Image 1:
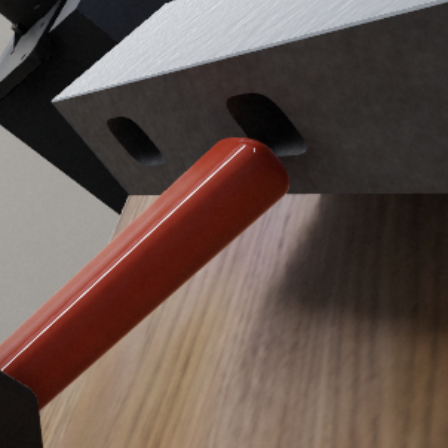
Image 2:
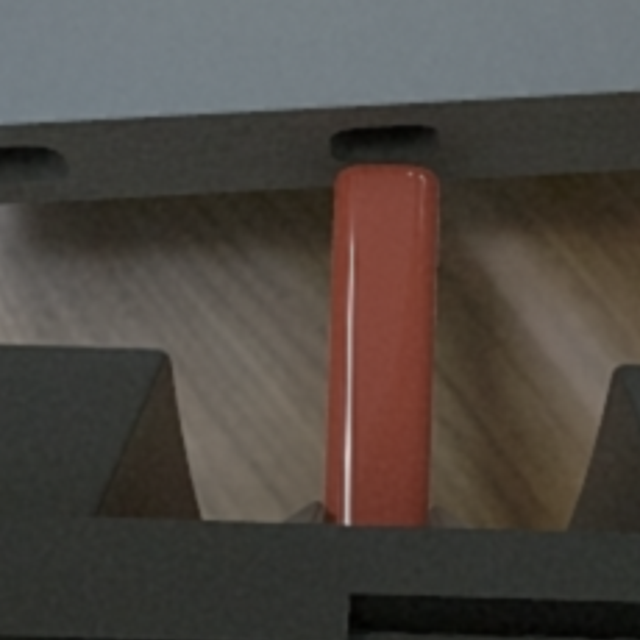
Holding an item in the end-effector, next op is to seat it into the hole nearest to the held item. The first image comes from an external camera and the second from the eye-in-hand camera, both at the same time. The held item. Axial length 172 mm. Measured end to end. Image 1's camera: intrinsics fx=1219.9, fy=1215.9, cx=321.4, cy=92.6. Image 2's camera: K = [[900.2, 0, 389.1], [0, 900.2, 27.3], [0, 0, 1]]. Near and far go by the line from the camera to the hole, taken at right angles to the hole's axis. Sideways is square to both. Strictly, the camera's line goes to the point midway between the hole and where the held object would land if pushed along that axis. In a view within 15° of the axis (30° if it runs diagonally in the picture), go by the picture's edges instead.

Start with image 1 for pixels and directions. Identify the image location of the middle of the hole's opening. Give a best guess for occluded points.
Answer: [265, 125]
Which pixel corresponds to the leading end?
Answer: [265, 155]
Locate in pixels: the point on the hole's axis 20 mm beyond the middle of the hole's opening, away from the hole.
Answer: [189, 197]
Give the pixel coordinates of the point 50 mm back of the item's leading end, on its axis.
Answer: [58, 346]
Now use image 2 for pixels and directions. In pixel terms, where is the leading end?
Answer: [387, 171]
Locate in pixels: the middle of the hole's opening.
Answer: [385, 144]
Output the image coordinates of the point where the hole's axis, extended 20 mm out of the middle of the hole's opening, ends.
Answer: [391, 242]
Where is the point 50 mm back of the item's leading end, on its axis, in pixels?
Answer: [379, 449]
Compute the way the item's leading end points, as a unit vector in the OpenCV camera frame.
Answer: [0.03, -0.82, 0.58]
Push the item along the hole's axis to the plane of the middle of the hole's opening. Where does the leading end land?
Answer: [386, 154]
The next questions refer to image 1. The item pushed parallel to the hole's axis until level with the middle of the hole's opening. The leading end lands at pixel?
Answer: [278, 141]
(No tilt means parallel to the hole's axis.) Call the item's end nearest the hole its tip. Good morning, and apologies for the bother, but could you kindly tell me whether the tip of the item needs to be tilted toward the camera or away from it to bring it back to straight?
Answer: Away
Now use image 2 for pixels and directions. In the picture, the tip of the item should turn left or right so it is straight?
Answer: left
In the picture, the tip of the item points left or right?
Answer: right
